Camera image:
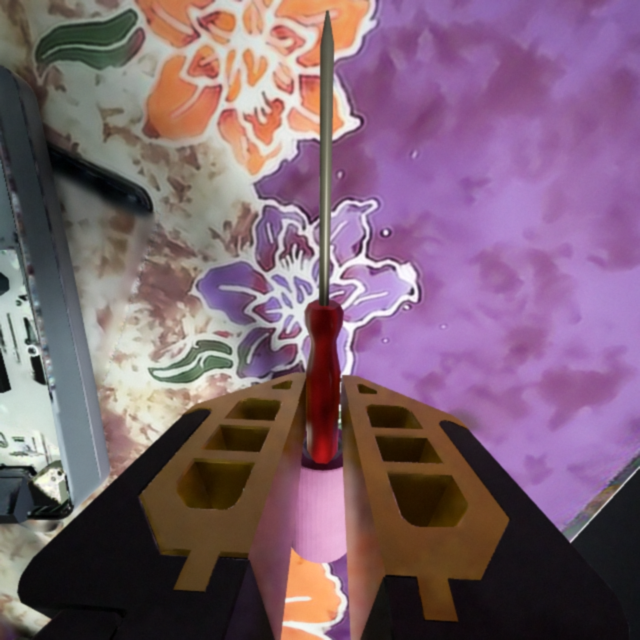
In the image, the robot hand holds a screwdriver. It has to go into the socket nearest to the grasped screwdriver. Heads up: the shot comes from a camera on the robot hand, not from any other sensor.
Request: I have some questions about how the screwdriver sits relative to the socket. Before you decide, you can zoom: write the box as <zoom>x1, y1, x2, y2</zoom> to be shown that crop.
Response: <zoom>240, 340, 460, 560</zoom>
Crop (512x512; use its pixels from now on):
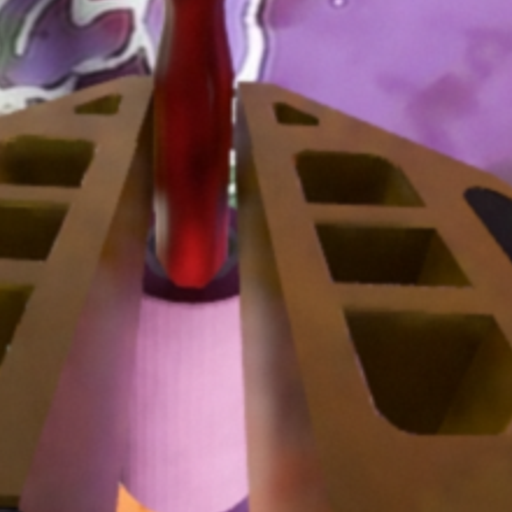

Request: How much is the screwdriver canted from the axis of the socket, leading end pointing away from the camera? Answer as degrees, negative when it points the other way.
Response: +11

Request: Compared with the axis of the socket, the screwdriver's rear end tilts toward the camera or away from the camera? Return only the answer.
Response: toward

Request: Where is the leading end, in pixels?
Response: [191, 269]

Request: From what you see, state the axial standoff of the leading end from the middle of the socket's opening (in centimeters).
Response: 0.26 cm

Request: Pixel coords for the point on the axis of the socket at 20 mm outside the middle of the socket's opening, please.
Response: [193, 136]

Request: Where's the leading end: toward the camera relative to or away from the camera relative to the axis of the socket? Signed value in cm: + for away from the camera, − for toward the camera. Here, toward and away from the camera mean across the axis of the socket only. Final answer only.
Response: -0.95

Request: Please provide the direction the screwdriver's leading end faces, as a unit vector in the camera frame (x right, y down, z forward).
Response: [-0.01, 0.92, 0.39]

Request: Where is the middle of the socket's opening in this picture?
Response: [191, 245]

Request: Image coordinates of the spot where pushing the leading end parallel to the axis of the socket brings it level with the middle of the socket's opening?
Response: [191, 284]
